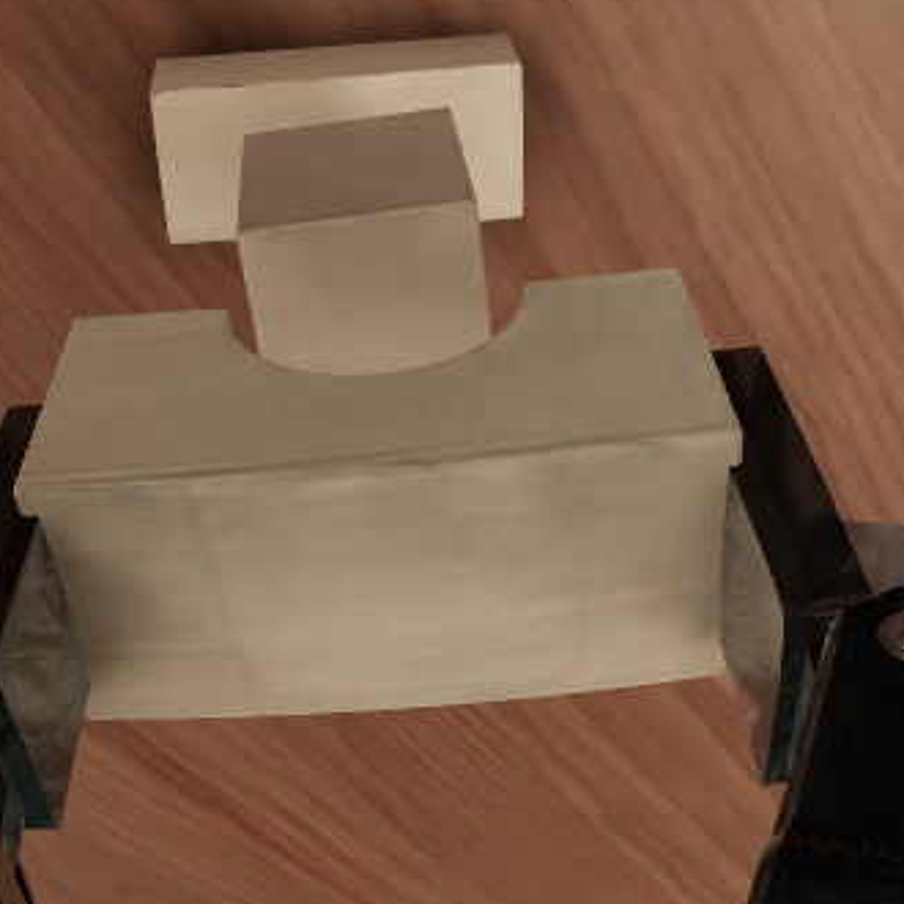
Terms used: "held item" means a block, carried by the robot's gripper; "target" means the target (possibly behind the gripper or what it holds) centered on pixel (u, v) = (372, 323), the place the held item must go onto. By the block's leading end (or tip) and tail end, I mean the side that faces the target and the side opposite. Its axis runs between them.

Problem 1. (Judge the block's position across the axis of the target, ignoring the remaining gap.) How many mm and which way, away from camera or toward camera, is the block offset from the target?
5.1 mm toward the camera.
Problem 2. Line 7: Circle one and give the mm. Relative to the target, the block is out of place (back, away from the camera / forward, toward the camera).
Forward, toward the camera, 5.1 mm
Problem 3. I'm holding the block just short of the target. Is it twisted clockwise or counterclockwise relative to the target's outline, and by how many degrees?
Clockwise, 2 degrees.
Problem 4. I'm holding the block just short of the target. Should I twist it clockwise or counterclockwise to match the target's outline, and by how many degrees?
Counterclockwise, 2 degrees.
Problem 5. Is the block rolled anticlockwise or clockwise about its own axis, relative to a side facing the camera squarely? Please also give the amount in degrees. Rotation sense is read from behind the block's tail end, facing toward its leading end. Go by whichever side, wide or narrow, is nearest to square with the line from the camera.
Anticlockwise, 4°
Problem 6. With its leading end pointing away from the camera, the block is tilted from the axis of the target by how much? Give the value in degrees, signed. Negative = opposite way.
1
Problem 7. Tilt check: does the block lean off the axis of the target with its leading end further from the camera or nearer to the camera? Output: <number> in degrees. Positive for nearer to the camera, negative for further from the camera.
-1
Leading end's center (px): (386, 413)
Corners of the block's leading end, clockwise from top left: (73, 315), (676, 264), (673, 492), (126, 536)
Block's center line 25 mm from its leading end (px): (388, 571)
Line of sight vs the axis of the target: 32°
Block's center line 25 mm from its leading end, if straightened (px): (405, 574)
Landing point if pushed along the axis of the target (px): (371, 287)
